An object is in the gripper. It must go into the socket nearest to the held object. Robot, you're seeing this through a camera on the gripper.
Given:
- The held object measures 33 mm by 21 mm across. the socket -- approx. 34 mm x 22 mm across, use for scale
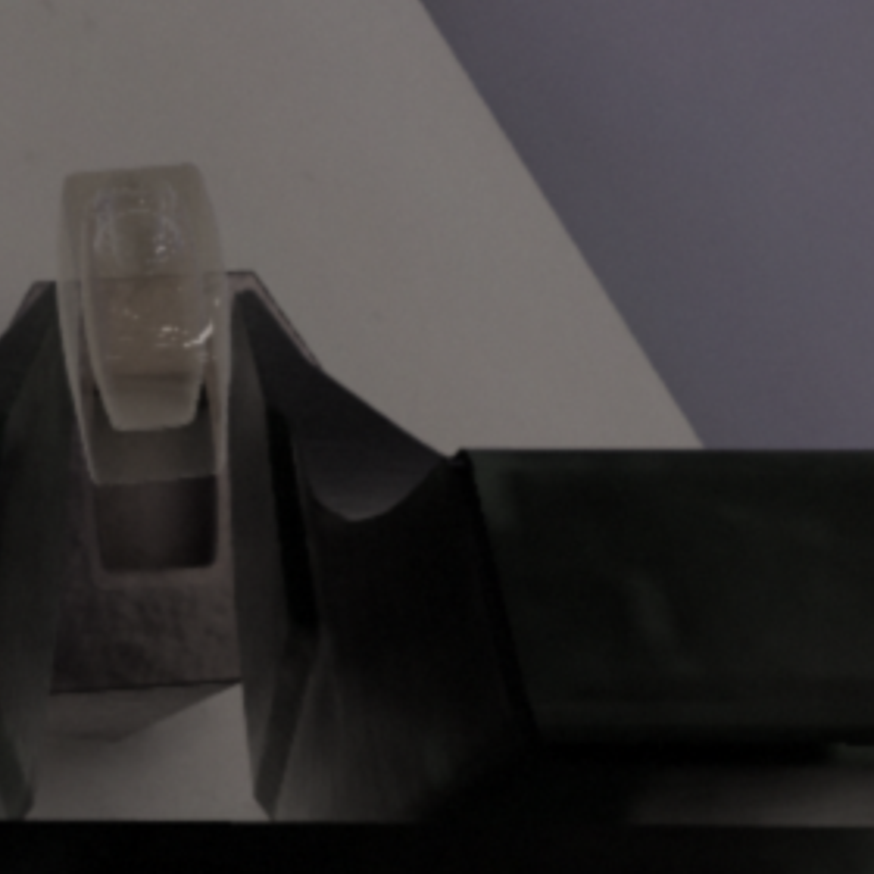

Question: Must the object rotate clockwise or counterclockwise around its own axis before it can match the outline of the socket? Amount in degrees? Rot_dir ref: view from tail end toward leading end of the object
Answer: Clockwise, 2°
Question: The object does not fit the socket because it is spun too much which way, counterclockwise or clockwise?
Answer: counterclockwise
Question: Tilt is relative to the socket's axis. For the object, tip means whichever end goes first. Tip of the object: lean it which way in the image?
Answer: Left
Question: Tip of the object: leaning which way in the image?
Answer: Right
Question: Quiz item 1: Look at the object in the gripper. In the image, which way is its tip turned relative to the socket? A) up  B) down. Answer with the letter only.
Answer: B
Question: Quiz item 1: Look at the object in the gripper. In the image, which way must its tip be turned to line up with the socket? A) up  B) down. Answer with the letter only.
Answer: A
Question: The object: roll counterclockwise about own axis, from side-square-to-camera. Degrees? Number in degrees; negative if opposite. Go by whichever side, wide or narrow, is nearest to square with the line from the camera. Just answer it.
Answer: 1
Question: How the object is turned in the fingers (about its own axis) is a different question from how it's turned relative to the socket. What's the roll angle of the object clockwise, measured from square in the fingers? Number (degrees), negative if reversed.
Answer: -6
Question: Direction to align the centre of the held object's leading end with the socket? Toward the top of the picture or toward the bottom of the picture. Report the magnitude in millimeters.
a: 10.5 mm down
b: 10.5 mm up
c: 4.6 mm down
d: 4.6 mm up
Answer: a
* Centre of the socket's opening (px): (154, 469)
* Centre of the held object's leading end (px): (148, 379)
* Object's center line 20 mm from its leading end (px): (143, 314)
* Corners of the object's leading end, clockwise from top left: (74, 292), (204, 281), (231, 476), (85, 490)
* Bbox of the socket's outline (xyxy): [88, 370, 223, 574]
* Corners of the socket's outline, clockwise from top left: (88, 377), (209, 370), (223, 566), (95, 574)
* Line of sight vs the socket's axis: 6°
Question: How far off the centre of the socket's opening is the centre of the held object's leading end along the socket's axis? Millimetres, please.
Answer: Unclear when looking along the axis: about 26 to 45 mm. A side view would settle it.
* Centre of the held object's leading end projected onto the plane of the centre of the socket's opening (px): (149, 409)
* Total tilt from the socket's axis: 15°
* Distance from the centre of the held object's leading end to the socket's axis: 10.5 mm
